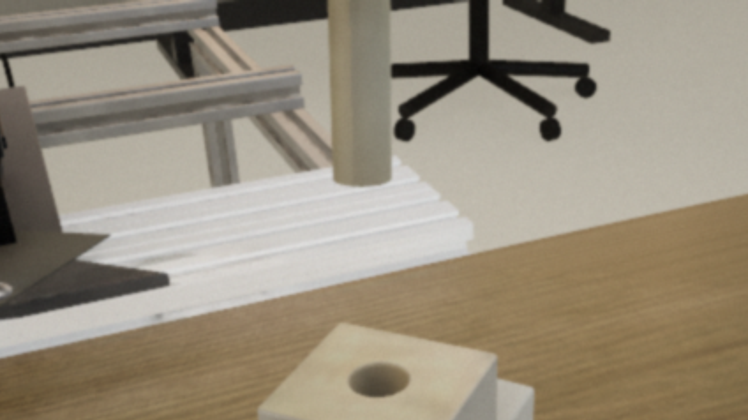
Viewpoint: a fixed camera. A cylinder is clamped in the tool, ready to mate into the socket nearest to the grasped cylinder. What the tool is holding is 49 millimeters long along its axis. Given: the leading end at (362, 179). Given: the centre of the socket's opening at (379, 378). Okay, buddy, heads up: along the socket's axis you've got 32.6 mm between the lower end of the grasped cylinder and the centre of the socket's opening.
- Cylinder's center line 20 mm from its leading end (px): (359, 41)
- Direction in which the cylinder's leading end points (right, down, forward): [-0.01, 0.92, 0.39]
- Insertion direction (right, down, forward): [0.02, 0.87, 0.50]
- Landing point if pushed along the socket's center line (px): (374, 363)
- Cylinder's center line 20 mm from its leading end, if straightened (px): (353, 44)
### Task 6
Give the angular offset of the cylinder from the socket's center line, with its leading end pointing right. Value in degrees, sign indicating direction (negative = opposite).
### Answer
-3
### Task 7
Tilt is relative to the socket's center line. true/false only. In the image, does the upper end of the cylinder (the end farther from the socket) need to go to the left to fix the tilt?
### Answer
true
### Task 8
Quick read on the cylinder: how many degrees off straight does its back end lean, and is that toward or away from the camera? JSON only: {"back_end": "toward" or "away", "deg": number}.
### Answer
{"back_end": "away", "deg": 7}
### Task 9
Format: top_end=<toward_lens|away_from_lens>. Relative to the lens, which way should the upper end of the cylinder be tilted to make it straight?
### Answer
top_end=toward_lens
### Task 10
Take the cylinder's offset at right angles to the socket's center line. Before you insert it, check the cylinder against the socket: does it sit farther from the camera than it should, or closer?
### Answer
Farther
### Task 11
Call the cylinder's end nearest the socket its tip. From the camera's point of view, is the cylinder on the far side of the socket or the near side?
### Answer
The far side
